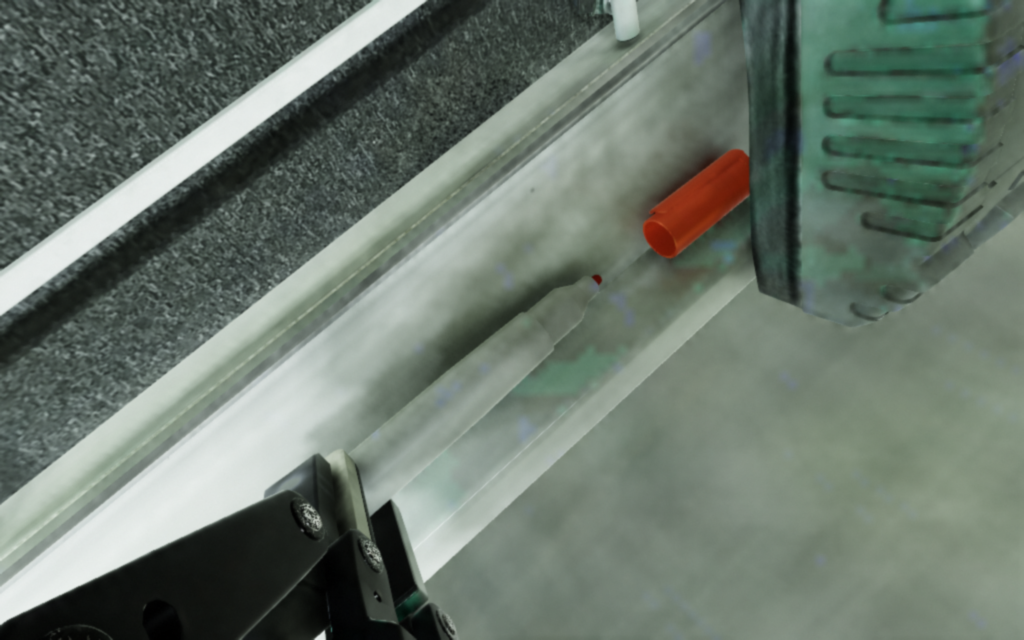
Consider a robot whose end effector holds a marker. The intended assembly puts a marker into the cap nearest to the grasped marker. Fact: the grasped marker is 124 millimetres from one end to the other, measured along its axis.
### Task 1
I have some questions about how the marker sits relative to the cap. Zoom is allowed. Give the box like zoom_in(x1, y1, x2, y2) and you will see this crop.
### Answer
zoom_in(510, 190, 710, 390)
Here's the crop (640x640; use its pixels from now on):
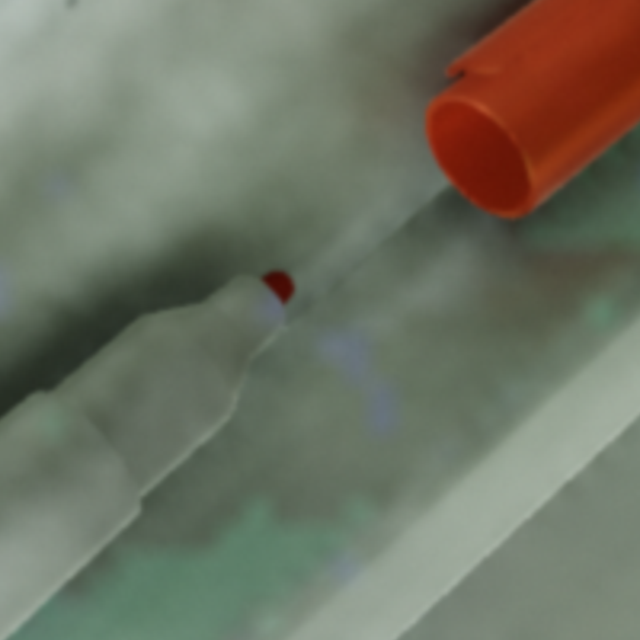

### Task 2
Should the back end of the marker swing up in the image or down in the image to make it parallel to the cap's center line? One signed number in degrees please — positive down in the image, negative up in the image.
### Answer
-3

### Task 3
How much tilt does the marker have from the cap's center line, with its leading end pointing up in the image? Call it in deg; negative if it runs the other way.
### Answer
3

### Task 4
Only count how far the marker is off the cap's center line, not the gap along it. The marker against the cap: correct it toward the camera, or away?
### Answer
toward the camera

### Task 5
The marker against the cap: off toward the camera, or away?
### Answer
away

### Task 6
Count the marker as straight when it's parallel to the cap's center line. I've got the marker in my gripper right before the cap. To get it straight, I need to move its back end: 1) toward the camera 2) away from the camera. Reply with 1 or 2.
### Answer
2

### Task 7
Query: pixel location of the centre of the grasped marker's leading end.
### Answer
[287, 278]

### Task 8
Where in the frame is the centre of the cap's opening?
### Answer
[479, 157]

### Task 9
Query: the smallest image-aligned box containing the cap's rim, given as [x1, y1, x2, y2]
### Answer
[430, 101, 530, 211]

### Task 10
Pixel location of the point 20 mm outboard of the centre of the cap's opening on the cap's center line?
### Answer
[343, 263]

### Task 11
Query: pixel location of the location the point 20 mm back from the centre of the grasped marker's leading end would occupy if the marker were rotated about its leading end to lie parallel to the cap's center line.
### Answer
[143, 390]
